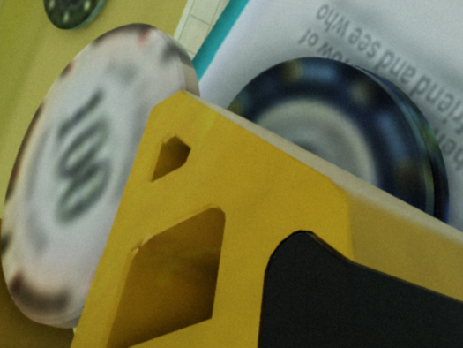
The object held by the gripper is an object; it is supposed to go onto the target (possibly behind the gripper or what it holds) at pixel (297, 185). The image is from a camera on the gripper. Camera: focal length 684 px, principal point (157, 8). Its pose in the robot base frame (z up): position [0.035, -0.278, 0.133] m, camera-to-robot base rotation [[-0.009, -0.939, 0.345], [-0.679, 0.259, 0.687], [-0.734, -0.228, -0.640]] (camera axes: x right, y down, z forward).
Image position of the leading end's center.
(100, 167)
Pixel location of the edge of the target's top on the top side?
(304, 55)
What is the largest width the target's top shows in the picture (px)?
274
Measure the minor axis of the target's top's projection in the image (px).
217
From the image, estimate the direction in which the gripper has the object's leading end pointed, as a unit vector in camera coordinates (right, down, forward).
[0.76, 0.43, 0.49]
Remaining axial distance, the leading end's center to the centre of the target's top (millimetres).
31 mm
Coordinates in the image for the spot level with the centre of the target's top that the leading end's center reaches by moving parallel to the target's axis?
(248, 182)
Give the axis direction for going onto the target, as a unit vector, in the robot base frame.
[0.00, 0.00, -1.00]
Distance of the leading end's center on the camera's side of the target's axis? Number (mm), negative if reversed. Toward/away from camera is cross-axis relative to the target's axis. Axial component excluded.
-10
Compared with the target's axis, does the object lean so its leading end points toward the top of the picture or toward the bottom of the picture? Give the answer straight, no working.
down
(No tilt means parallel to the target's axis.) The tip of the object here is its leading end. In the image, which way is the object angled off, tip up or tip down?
Tip down
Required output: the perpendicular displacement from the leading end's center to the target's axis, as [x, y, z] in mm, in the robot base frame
[-1.3, -9.6, 0.0]
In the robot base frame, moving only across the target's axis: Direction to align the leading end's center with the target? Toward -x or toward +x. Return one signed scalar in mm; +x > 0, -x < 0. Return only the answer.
-1
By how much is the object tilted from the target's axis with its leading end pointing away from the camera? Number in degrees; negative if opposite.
-6
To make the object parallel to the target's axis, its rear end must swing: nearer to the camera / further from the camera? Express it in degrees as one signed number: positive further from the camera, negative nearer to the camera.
-6
